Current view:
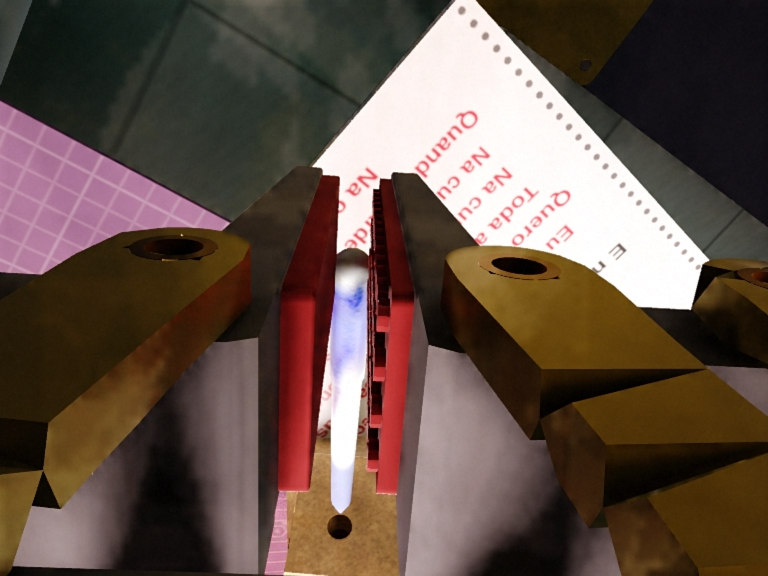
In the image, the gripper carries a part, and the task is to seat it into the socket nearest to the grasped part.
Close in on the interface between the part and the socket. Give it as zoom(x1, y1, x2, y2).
zoom(270, 450, 380, 560)
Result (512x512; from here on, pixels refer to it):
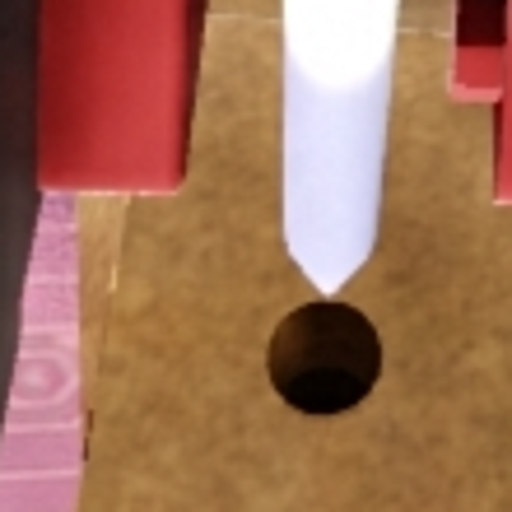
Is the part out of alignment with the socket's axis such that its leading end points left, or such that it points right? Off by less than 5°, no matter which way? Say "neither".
neither
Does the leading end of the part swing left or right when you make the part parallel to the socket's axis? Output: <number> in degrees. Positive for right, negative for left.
1
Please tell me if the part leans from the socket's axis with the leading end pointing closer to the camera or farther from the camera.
farther
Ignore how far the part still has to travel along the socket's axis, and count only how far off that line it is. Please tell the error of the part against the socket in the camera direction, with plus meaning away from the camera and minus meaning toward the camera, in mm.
+1.3 mm
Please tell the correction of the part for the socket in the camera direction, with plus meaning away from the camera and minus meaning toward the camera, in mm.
-1.3 mm
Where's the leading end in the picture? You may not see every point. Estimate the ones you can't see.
(328, 283)
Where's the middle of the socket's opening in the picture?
(324, 357)
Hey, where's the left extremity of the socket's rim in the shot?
(265, 358)
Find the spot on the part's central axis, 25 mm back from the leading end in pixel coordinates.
(332, 184)
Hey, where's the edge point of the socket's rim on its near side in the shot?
(324, 416)
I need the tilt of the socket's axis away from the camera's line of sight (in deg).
22
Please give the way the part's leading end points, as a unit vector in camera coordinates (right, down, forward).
[-0.07, 0.57, 0.82]
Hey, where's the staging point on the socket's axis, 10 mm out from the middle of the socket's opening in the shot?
(324, 306)
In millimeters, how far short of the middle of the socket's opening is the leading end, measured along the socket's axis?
11.1 mm
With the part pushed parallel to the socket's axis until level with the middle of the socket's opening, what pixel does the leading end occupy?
(328, 340)
